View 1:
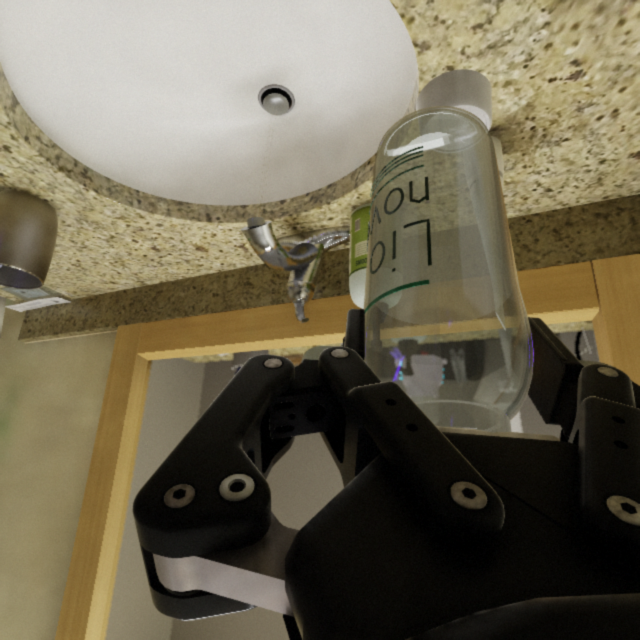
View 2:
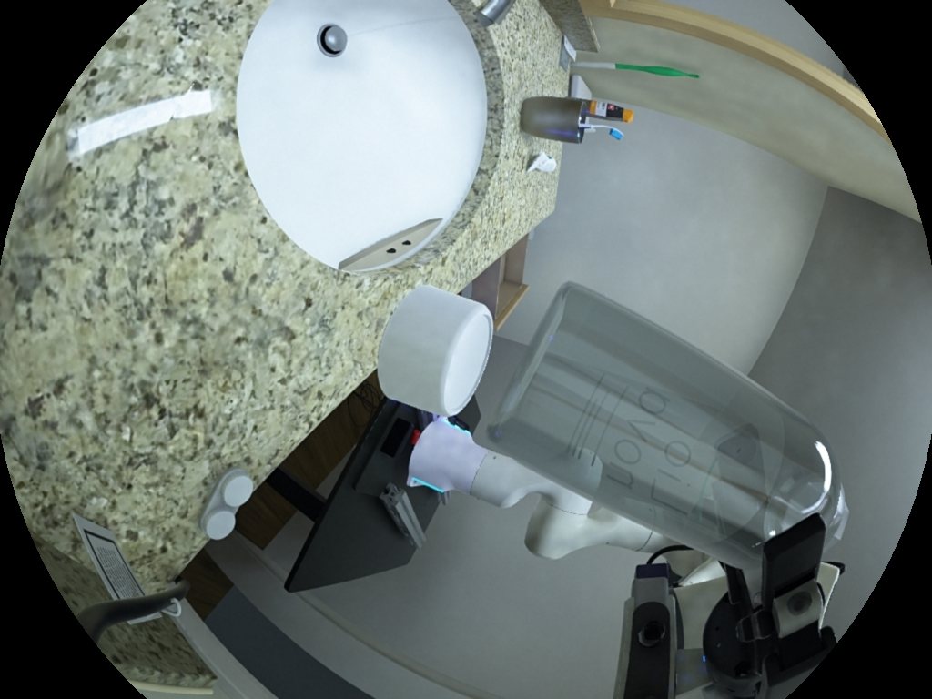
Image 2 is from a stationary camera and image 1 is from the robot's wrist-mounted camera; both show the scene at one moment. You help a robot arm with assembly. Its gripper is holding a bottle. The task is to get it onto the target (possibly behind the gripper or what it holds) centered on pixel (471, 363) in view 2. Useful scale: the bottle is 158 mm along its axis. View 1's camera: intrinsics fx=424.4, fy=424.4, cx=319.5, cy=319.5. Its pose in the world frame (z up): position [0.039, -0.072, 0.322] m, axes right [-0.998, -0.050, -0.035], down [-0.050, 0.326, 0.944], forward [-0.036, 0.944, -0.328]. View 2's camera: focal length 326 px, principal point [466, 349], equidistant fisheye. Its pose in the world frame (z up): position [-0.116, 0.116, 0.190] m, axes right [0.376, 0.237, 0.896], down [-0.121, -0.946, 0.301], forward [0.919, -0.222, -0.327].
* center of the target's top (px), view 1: [455, 131]
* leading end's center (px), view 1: [432, 156]
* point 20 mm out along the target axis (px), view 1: [458, 164]
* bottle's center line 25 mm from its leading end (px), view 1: [434, 192]
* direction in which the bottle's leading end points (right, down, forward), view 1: [0.10, -0.86, 0.49]
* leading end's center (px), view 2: [525, 359]
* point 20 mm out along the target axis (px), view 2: [538, 386]
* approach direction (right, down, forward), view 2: [-0.90, -0.30, 0.33]
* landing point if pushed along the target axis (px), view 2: [487, 346]
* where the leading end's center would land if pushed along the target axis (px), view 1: [430, 135]
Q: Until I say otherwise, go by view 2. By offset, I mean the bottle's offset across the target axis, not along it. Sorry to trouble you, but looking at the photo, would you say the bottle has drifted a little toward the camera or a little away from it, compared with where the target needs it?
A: away
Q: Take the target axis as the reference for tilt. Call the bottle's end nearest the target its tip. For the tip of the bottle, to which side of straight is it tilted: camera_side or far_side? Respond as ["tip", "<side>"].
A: ["tip", "camera_side"]
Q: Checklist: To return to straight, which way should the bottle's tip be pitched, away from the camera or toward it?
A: The tip should be pitched 6° away from the camera.
